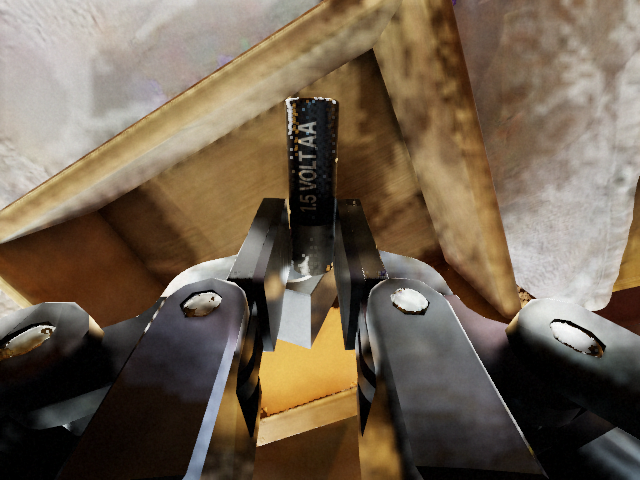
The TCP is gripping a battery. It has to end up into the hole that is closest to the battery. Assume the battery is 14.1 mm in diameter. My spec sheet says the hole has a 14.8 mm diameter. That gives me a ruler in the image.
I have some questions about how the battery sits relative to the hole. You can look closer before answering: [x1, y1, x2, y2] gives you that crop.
[220, 90, 450, 320]
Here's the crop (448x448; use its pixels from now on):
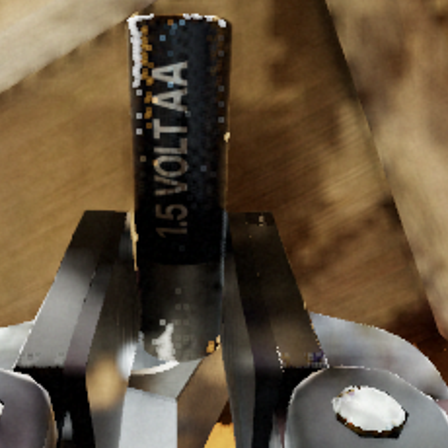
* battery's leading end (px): (180, 347)
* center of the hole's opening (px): (140, 346)
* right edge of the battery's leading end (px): (219, 346)
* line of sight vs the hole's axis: 58°
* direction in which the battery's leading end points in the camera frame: [-0.01, 0.91, 0.42]
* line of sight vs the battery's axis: 59°
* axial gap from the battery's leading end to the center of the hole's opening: 2 mm
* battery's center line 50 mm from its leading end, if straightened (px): (182, 22)
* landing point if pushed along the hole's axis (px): (180, 359)

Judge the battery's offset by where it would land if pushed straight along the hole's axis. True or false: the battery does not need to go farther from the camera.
False

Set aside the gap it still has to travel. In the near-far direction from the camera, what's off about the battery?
It's too near the camera.

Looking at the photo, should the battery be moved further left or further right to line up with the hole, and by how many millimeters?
Further left, 7 mm

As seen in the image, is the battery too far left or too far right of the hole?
Too far right
